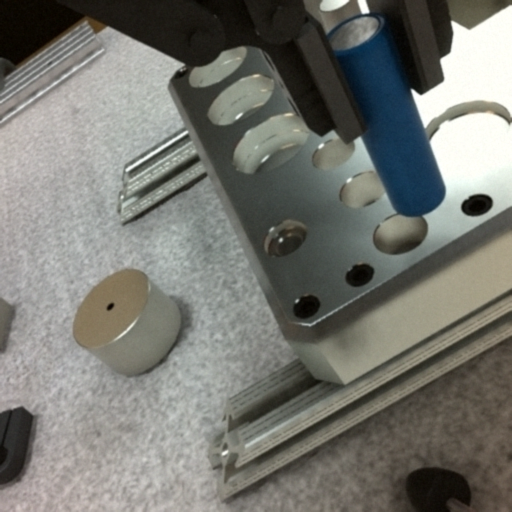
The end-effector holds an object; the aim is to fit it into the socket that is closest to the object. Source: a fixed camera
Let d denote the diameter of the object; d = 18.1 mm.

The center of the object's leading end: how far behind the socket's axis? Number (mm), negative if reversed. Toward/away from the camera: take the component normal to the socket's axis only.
+0.7
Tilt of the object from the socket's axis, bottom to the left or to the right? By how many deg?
Right, 1 degree
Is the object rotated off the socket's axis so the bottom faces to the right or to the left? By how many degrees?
Right, 1 degree
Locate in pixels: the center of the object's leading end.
(418, 197)
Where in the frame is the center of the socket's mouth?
(400, 233)
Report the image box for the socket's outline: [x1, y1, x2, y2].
[374, 212, 426, 254]
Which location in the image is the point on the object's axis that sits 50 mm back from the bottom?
(369, 75)
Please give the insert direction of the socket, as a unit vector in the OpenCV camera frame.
[0.44, 0.61, 0.66]
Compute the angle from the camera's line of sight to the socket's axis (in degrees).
44 degrees
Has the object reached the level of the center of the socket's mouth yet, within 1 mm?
No
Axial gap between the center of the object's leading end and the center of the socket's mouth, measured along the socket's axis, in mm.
11.6 mm
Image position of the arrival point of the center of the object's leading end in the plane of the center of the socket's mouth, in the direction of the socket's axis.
(427, 220)
